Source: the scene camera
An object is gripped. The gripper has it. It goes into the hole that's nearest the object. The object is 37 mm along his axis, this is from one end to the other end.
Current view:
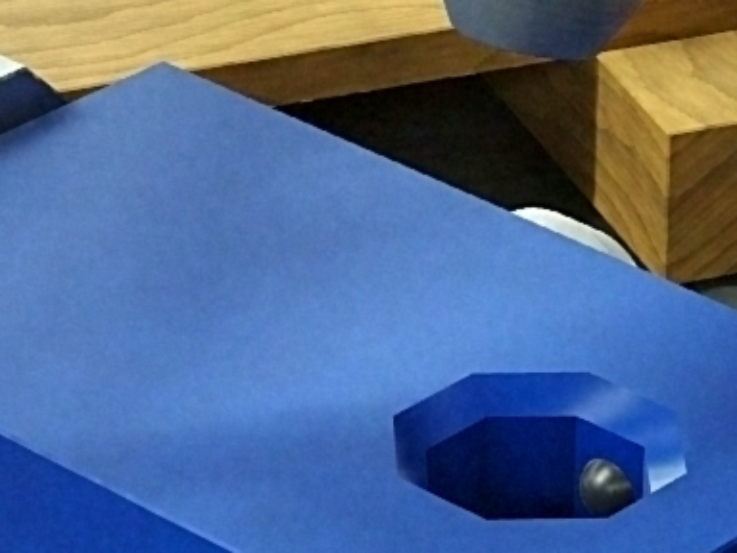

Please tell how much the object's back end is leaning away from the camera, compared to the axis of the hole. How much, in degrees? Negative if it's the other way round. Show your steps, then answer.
If it were straight, the object would be seen about 64° from end-on
It's seen about 78° from end-on
Its back end leans 78 - 64 = 14° further from the camera, so its bottom points nearer to the camera
Answer: 14
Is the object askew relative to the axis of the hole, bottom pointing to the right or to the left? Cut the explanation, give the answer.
left
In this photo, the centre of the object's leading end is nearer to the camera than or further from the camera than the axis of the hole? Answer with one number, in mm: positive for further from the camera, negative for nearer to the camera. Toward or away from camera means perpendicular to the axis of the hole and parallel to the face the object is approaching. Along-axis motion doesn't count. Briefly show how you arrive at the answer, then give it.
Bottom at (525, 39), hole at (539, 445)
Gap along the axis ≈ 33.1 mm
Pushed straight in, it lands at (519, 431)
Its miss has a component of 13.7 px further from the camera
Scale that way ≈ 6.57 px/mm
Offset = 13.7 / 6.57 = 2.1 mm
Answer: 2.1
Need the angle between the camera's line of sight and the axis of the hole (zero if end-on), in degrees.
60
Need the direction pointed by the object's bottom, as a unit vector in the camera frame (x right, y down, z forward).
[-0.19, 0.92, 0.34]
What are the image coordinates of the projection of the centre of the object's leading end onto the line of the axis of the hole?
(546, 52)
